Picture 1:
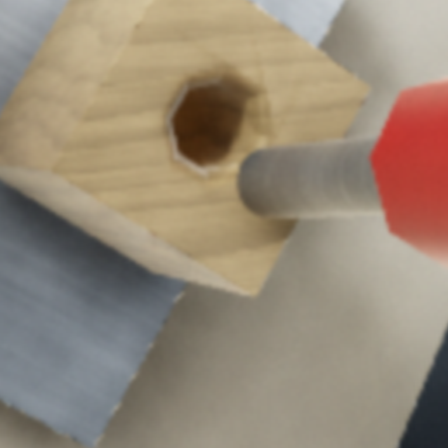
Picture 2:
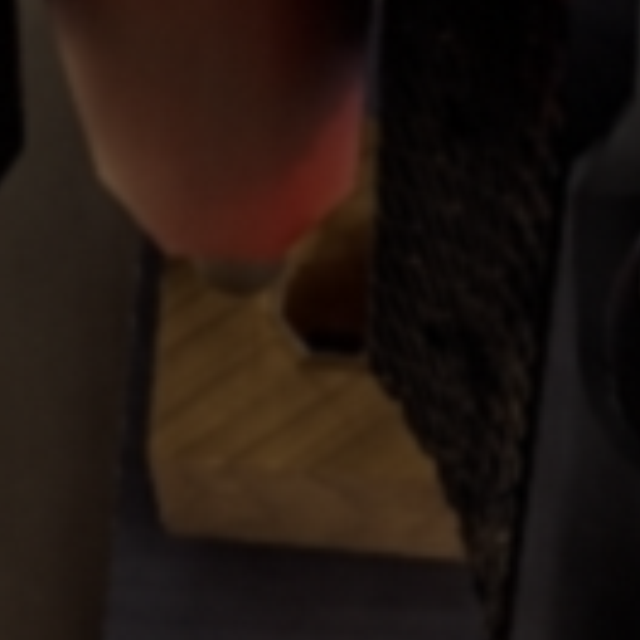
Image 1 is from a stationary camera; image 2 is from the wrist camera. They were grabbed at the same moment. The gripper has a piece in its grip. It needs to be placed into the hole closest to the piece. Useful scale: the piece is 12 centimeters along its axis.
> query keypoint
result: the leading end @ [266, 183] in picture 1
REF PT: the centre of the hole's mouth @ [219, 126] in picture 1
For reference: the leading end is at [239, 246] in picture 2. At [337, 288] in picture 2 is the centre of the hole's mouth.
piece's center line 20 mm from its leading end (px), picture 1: [348, 177]
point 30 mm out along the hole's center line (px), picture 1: [334, 130]
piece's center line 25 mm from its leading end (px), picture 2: [233, 180]
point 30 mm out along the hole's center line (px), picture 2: [343, 178]
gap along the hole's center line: 1 mm
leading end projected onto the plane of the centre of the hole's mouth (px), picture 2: [239, 248]
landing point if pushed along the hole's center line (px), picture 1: [264, 182]

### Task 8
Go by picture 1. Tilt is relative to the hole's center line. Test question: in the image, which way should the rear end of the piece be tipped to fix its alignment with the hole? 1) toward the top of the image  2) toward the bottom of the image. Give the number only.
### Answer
2

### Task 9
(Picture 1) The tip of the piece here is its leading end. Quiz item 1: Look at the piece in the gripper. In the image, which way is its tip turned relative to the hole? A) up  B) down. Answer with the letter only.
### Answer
B

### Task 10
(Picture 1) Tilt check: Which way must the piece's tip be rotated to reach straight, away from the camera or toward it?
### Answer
The tip must be rotated 2° away from the camera.

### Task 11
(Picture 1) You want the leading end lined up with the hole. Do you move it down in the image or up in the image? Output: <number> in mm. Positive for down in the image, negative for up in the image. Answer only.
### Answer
-6

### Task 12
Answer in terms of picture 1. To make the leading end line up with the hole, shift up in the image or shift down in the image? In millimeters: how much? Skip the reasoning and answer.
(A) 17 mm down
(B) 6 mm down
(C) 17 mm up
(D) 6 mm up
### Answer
D

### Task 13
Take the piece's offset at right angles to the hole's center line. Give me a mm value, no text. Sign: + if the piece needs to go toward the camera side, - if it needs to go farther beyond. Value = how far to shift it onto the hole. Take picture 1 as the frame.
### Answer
6
